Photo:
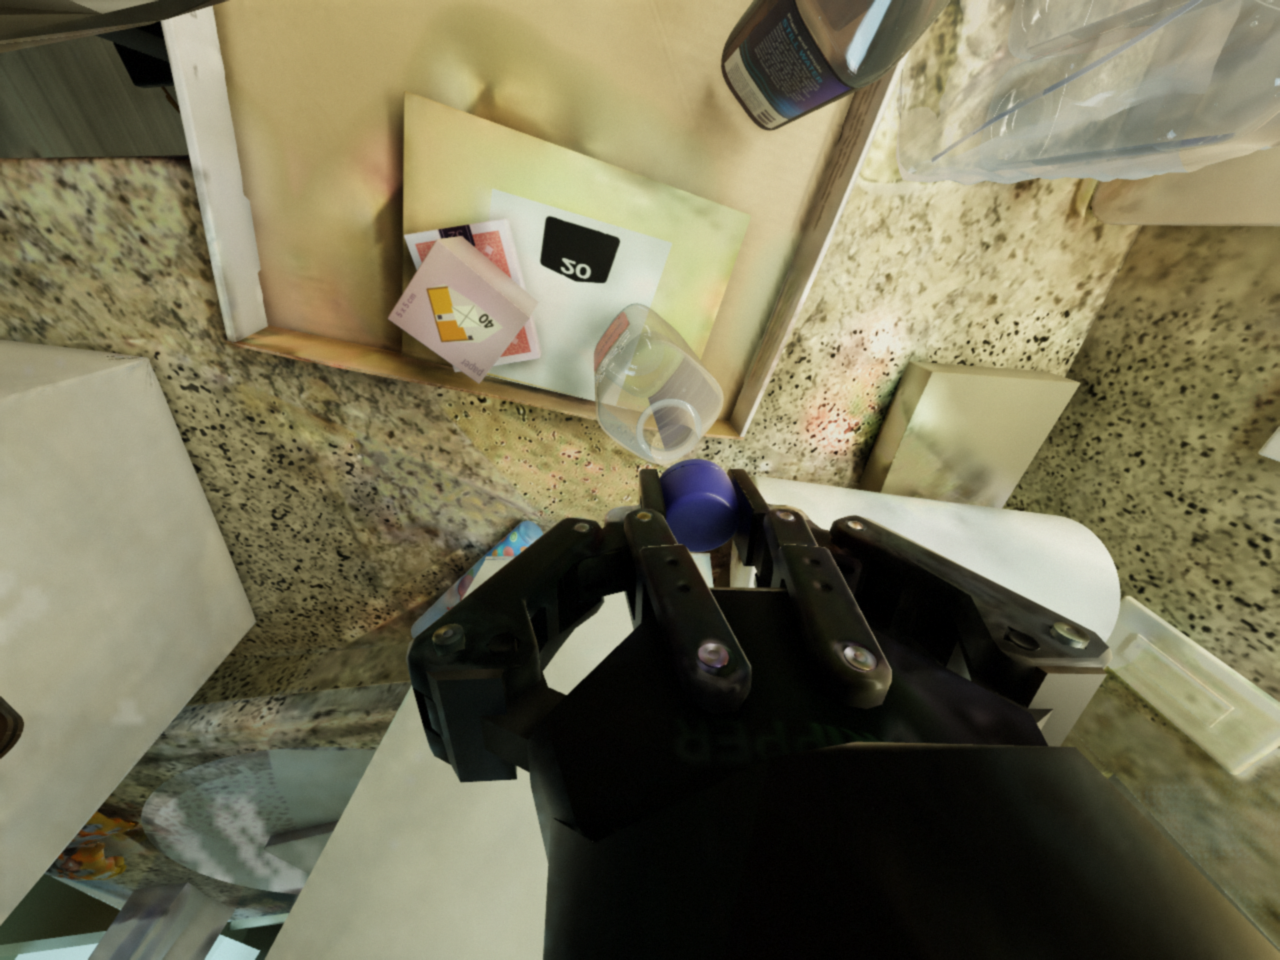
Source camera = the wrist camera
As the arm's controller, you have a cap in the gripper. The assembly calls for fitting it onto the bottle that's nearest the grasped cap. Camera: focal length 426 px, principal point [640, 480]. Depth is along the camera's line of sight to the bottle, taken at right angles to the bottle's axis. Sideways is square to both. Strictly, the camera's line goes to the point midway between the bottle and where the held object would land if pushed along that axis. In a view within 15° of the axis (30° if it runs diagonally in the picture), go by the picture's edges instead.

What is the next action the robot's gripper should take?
Tilt the cap's tail end 6° right and 3° to the near side, pivoting on its leading end. Then push it straight on.
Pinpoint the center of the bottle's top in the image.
[675, 447]
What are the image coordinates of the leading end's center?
[692, 488]
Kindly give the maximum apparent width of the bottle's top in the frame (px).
50 px
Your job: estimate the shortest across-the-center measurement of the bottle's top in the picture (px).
43 px
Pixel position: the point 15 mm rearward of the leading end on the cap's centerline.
[697, 513]
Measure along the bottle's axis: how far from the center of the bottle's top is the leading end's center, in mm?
36 mm
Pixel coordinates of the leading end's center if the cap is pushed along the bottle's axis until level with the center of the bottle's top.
[676, 446]
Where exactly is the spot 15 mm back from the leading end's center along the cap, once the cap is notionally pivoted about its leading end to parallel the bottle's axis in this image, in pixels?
[700, 510]
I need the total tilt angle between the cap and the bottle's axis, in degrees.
7°
